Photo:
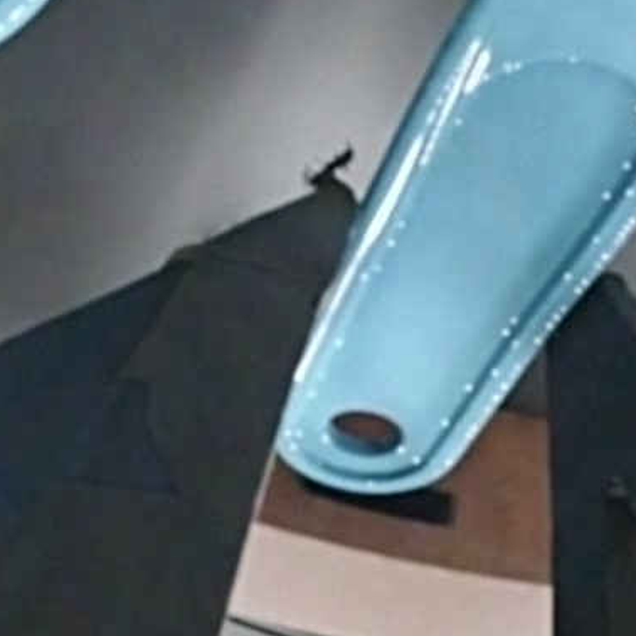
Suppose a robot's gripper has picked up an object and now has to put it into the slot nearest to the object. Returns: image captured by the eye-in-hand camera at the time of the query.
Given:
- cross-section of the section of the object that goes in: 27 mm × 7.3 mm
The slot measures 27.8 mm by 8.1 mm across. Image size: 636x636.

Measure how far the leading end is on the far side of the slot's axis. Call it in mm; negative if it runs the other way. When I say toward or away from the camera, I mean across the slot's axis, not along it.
-15.0
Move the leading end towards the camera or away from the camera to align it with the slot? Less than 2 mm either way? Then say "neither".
Away
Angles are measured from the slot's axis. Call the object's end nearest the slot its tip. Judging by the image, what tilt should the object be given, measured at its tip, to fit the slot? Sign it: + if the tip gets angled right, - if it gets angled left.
3°
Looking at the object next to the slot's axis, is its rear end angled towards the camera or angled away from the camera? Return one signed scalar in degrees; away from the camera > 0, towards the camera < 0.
+3
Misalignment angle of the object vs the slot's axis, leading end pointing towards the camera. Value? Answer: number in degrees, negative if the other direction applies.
+3
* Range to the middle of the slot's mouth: 15.1 cm
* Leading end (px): [333, 469]
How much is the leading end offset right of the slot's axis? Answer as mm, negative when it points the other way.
-8.4
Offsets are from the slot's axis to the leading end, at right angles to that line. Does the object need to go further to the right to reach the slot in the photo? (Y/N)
Y
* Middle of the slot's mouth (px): [378, 494]
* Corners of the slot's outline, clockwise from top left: [309, 456], [451, 493], [449, 528], [301, 492]
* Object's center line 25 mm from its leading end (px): [394, 380]
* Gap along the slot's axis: 24.3 mm
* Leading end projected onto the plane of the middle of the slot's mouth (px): [301, 530]
